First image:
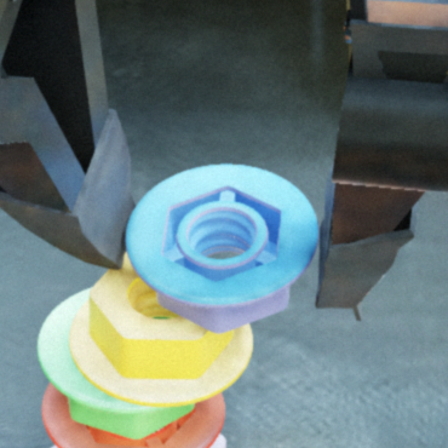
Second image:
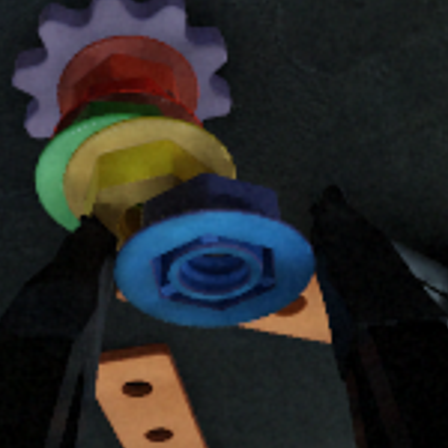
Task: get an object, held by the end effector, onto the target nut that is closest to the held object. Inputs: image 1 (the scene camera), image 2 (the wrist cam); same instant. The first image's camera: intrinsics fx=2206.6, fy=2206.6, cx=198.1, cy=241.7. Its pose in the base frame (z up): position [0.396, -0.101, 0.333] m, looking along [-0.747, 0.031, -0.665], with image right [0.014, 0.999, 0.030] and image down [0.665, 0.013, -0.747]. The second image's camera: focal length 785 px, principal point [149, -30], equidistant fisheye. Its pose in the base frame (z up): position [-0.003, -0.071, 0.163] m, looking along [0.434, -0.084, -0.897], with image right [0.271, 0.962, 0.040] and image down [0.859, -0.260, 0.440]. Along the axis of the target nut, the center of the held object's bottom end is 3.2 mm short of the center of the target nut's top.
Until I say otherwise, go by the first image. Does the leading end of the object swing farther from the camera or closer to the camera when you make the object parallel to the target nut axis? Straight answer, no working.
closer
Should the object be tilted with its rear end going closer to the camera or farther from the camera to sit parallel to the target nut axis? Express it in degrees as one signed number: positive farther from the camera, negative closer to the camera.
5
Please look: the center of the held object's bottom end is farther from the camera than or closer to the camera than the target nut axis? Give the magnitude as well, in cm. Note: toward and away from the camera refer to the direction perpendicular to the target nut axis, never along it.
farther, 0.14 cm
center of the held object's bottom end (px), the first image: [225, 278]
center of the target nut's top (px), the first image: [162, 293]
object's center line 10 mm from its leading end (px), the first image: [222, 241]
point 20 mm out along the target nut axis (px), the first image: [164, 211]
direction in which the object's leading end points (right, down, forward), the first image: [0.06, 0.68, 0.73]
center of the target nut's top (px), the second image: [152, 226]
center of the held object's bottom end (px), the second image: [212, 221]
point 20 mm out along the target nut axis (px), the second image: [157, 307]
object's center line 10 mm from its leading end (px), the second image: [214, 264]
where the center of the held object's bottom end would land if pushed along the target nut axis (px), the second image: [210, 209]
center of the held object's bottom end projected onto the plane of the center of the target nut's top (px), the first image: [224, 291]
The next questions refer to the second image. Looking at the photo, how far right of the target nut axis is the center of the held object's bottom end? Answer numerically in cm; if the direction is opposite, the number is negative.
1.11
